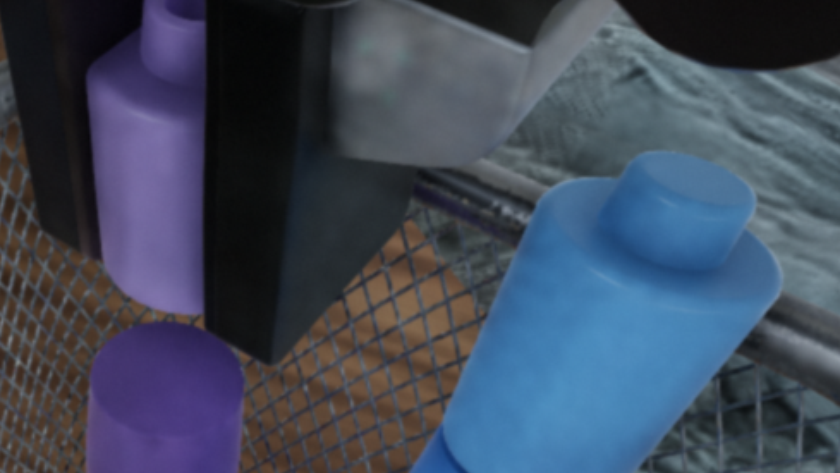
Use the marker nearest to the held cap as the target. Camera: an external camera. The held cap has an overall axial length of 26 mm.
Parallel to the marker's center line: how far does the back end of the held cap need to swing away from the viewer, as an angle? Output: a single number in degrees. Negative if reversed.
0
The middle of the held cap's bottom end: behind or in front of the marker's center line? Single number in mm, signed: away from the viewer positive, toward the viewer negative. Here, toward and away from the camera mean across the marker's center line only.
+4.1
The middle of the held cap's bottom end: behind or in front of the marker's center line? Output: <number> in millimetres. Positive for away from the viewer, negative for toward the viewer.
+4.1
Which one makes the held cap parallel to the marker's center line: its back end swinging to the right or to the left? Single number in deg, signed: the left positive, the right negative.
-1
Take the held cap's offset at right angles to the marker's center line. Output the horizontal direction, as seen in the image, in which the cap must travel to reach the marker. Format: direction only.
left
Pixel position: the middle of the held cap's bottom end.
(186, 256)
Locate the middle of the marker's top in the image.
(167, 376)
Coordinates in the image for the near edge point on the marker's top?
(160, 438)
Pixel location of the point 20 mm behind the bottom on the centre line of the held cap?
(201, 67)
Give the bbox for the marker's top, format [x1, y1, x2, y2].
[90, 319, 244, 439]
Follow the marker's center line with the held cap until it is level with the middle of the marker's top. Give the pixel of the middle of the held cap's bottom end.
(176, 347)
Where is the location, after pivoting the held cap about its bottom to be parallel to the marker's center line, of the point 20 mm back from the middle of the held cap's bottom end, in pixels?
(207, 68)
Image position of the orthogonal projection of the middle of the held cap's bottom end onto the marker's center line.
(176, 286)
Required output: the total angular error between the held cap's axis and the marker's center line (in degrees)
1°
